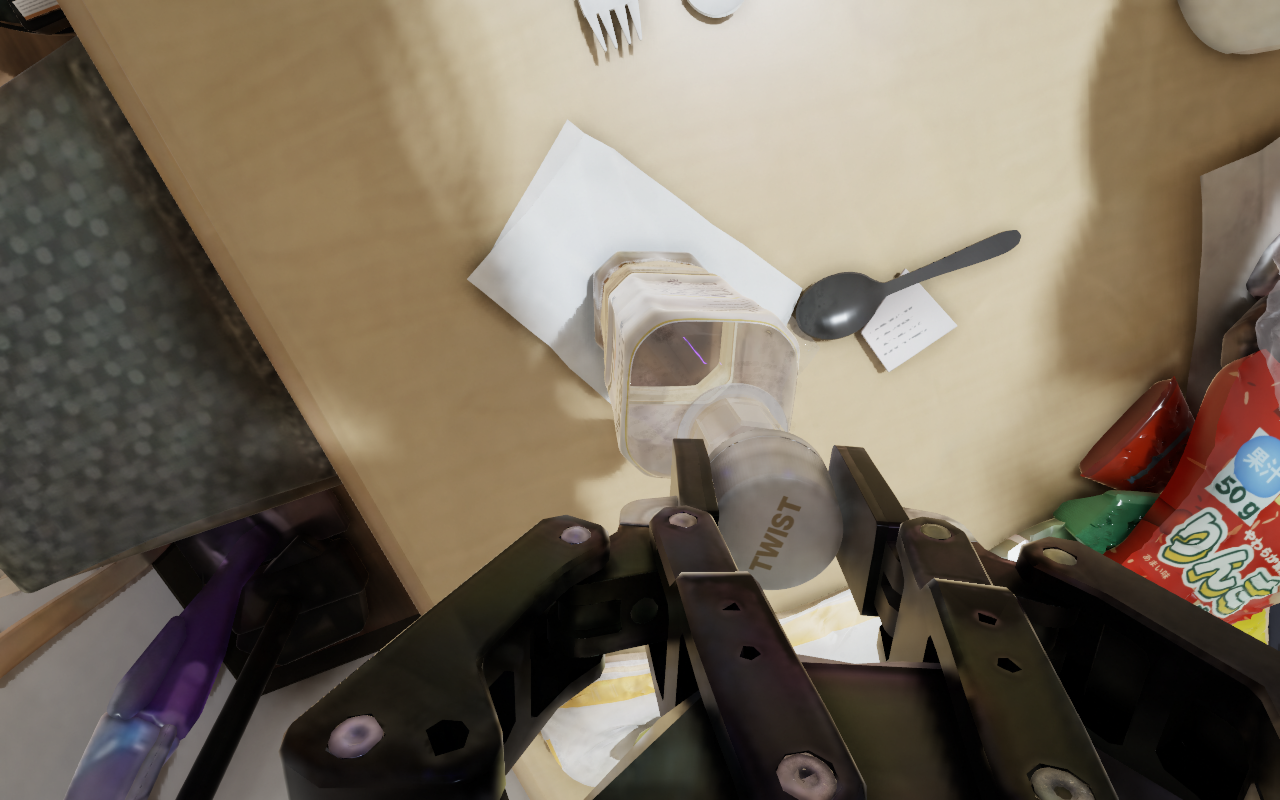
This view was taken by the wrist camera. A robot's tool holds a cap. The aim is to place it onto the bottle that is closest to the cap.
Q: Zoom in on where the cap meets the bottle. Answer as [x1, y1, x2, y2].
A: [590, 390, 830, 630]
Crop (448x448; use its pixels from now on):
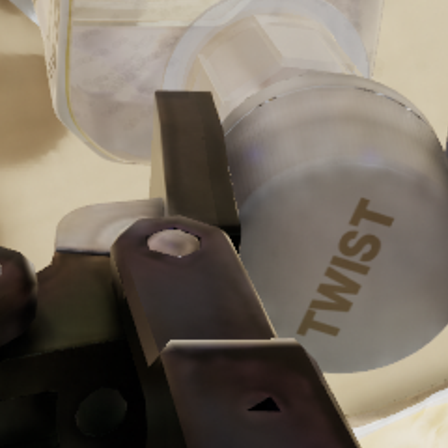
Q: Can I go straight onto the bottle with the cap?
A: No. Tilt the cap's tail end 8° right and 2° toward the top of the picture, pivoting on its leading end. Then slide it straight on.
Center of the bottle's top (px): (299,143)
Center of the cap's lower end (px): (321,184)
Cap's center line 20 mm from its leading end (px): (345,266)
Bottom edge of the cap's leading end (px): (314,289)
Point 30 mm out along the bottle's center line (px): (365,249)
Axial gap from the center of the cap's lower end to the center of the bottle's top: 12.2 mm
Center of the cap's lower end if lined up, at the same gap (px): (323,182)
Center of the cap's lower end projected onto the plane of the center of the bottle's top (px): (297,145)
